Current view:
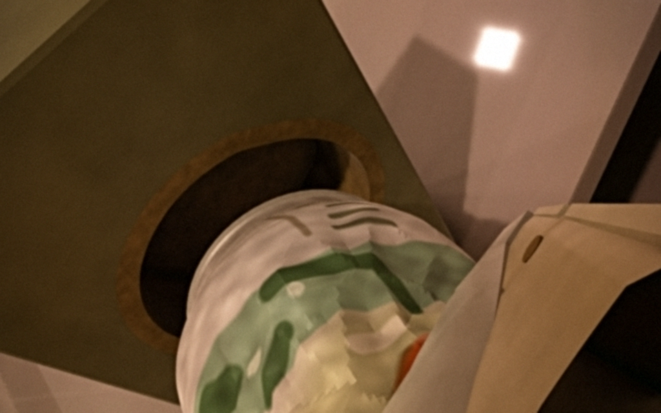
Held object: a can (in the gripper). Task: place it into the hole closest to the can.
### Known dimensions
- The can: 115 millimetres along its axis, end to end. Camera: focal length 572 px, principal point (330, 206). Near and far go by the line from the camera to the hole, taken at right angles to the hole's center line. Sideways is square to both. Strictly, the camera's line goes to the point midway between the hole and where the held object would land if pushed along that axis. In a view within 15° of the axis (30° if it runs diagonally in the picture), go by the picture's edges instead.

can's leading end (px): (303, 296)
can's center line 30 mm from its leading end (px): (355, 376)
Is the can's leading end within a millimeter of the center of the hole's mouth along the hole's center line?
no
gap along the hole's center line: 18.8 mm
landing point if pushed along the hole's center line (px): (265, 247)
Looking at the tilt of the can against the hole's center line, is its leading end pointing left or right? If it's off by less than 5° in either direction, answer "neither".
neither
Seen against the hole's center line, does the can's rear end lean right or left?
left
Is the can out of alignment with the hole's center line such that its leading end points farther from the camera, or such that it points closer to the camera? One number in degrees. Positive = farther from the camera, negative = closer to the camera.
20
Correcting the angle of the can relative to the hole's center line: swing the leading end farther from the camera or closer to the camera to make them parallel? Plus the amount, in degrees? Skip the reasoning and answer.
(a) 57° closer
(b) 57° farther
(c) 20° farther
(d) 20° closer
d
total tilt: 20°
